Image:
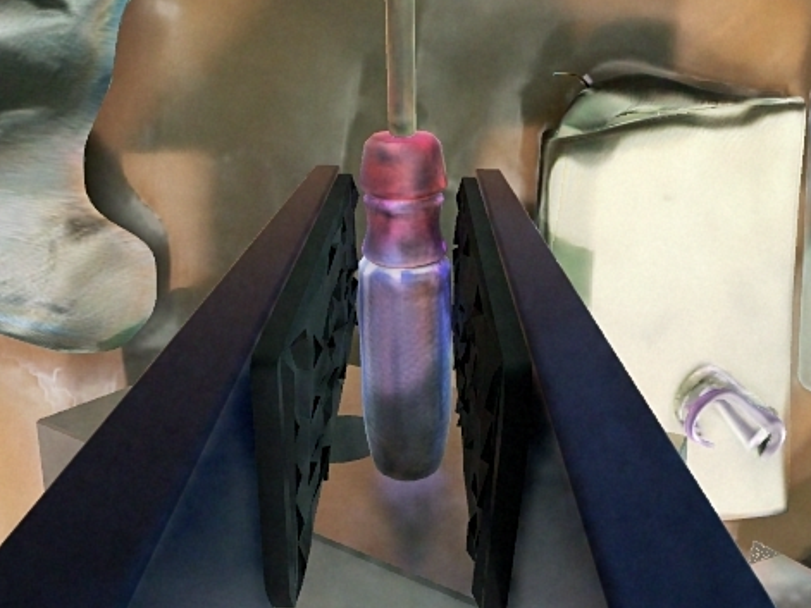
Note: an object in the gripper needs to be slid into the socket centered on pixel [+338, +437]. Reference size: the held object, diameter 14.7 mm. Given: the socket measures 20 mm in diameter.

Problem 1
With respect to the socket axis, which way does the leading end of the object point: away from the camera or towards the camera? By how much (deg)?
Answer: away, 13 degrees
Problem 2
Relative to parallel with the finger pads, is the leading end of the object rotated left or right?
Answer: right
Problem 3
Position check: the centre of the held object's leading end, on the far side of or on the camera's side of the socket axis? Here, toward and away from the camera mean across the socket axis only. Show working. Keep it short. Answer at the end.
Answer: Leading end at [408, 460], socket at [338, 437]
Gap along the axis ≈ 1.4 mm
Pushed straight in, it lands at [408, 468]
Its miss has a component of 35.0 px towards the camera
Scale that way ≈ 2.62 px/mm
Offset = 35.0 / 2.62 = 13.4 mm
So: camera's side
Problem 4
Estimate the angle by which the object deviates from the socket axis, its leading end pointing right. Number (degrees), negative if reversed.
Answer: 0
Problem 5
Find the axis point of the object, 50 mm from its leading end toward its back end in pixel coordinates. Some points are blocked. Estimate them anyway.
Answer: [403, 183]
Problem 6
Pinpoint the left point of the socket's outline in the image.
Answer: [286, 440]
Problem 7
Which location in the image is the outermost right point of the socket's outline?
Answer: [390, 434]
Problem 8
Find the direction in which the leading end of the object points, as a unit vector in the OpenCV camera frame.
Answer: [0.02, 0.93, 0.36]
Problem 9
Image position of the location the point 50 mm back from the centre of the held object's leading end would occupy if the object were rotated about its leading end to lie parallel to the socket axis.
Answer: [400, 171]
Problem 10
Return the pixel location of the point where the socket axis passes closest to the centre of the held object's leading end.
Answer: [338, 430]
